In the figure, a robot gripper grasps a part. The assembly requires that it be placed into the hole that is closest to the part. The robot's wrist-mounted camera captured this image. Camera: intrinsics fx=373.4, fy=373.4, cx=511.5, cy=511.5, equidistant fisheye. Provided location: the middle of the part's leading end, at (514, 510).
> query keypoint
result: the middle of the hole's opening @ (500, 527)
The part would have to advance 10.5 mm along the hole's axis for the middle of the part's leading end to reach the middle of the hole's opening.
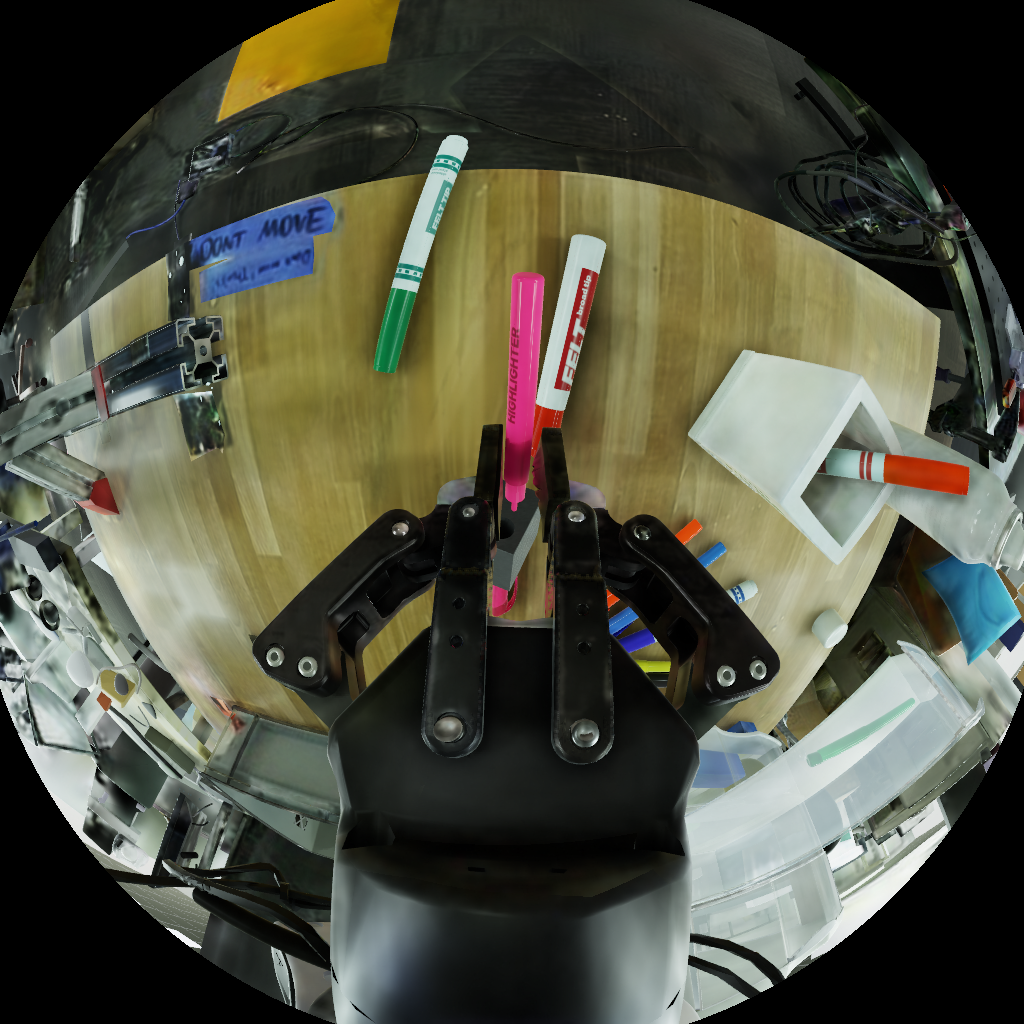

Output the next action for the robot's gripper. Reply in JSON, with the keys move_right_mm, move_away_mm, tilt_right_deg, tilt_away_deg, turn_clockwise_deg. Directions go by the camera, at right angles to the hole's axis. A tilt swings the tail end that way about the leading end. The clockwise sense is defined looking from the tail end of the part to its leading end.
{"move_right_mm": -5.2, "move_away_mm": -1.9, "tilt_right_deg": 1, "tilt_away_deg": 0, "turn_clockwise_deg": 0}

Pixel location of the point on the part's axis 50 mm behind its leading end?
(520, 414)

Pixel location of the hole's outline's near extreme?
(499, 539)

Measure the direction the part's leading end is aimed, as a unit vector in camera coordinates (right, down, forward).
[-0.04, 0.64, 0.77]

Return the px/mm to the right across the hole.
2.2

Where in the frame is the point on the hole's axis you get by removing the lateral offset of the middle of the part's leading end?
(501, 512)

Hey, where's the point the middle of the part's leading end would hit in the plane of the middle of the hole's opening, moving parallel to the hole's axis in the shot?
(512, 525)

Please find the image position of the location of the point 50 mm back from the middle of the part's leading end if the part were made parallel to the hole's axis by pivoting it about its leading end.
(523, 414)

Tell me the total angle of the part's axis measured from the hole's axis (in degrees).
1°
